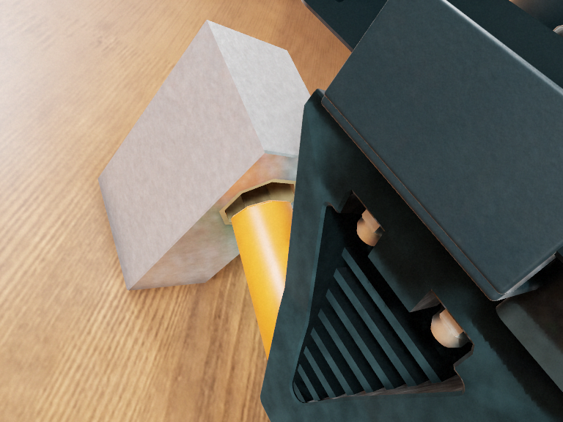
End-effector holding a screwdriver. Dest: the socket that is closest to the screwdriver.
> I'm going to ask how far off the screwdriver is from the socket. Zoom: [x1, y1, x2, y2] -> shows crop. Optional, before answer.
[180, 140, 360, 320]
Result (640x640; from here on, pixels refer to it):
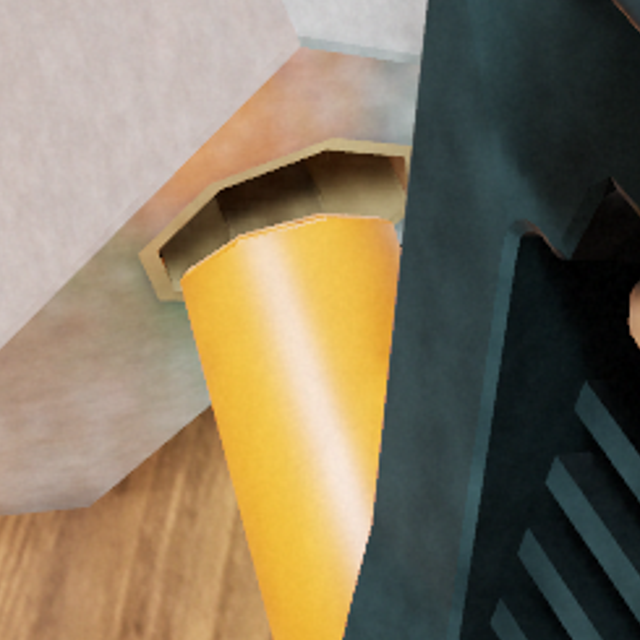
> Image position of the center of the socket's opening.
(287, 225)
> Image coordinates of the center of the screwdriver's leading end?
(286, 254)
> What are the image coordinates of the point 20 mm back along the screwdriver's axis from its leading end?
(351, 481)
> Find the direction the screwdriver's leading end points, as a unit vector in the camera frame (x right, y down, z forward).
[-0.27, -0.91, 0.30]
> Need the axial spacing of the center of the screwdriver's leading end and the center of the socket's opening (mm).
2.4 mm
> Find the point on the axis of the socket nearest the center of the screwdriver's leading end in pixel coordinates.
(297, 249)
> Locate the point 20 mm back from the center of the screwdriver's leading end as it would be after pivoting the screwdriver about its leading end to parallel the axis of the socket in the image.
(374, 467)
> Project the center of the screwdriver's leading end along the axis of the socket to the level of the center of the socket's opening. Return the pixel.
(277, 231)
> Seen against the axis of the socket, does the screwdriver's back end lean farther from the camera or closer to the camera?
Farther
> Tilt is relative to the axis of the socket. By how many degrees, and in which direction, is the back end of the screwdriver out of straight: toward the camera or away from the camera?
5°, away from the camera
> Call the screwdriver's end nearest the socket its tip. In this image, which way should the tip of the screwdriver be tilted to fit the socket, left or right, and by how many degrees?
Left, 6 degrees
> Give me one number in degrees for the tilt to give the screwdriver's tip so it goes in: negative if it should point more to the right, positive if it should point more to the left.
+6°
